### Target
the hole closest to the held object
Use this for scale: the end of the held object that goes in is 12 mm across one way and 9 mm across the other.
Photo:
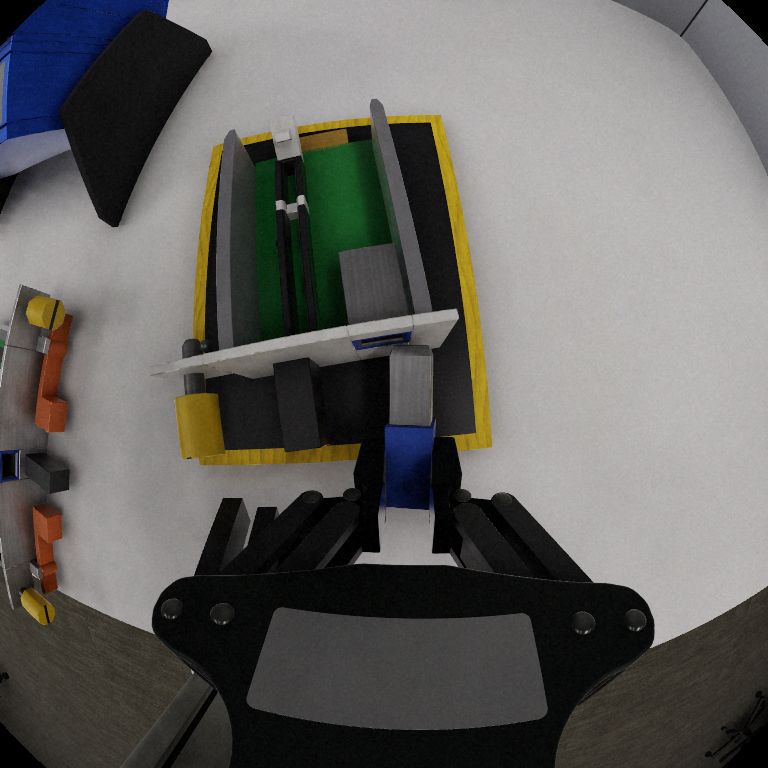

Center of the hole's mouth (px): [382, 341]
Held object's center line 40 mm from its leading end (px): [410, 475]
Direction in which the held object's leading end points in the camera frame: [0.00, -0.99, -0.13]
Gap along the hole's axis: 2.5 mm
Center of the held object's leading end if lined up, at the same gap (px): [383, 349]
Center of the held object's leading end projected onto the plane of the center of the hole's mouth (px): [410, 336]
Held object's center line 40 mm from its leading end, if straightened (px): [434, 481]

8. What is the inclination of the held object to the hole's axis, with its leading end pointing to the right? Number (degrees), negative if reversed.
10

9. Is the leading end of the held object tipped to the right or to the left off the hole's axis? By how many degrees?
Right, 10°

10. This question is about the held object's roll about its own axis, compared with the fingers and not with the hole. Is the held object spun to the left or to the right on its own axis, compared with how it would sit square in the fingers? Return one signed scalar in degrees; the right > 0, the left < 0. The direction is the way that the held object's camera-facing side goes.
-7

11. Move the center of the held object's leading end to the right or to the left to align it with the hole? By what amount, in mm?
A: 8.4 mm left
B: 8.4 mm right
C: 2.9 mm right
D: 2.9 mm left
A

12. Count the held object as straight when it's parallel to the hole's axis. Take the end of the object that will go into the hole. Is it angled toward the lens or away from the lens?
Toward the lens

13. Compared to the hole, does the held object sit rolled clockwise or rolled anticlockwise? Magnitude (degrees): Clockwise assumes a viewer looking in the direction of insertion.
Anticlockwise, 11°

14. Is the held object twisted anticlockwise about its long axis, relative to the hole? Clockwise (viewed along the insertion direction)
Yes
